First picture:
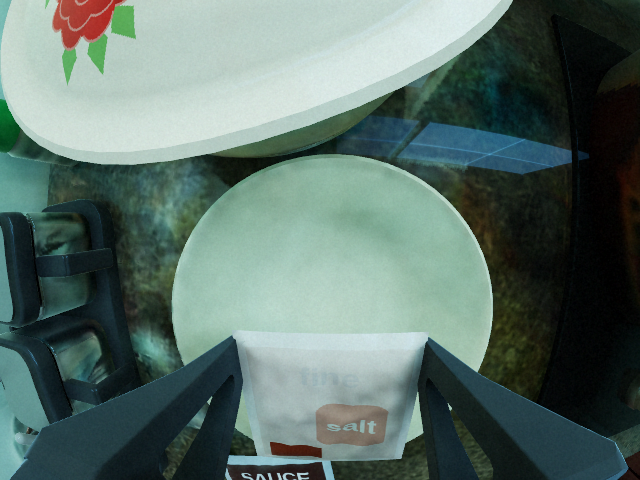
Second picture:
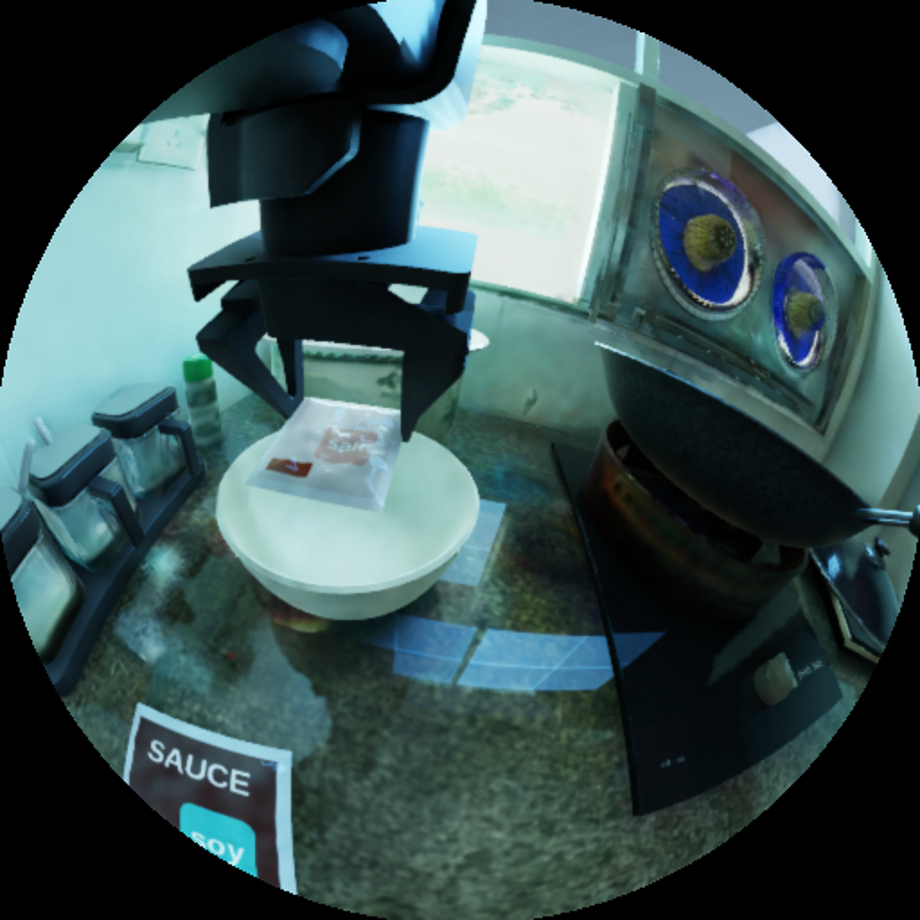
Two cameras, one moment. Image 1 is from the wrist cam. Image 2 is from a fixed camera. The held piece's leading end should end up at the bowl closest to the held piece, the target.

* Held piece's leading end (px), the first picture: (329, 410)
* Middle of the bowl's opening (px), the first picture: (330, 333)
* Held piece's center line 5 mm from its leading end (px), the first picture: (329, 419)
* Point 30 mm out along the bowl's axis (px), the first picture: (329, 361)
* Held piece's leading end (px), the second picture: (334, 443)
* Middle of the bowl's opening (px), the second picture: (346, 477)
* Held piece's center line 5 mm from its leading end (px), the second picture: (333, 435)
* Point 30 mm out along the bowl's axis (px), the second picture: (346, 432)
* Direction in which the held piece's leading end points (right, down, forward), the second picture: [-0.17, 0.72, 0.68]
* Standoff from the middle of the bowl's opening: 33.8 mm
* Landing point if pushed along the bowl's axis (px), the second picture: (336, 497)
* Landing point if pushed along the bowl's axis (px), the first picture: (331, 370)

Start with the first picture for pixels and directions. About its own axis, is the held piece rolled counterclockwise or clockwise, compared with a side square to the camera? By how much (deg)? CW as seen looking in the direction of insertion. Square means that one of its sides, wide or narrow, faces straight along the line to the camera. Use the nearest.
Counterclockwise, 1°

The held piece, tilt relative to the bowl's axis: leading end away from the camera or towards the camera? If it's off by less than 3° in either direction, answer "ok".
Towards

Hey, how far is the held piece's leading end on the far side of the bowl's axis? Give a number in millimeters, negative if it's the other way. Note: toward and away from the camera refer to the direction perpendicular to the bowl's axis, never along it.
+19.6

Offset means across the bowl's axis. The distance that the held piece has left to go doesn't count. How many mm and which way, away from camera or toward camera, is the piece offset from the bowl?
19.6 mm away from the camera.

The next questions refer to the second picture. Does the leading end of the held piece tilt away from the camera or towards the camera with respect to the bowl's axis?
Away

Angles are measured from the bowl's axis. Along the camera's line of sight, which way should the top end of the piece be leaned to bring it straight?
Away from the camera
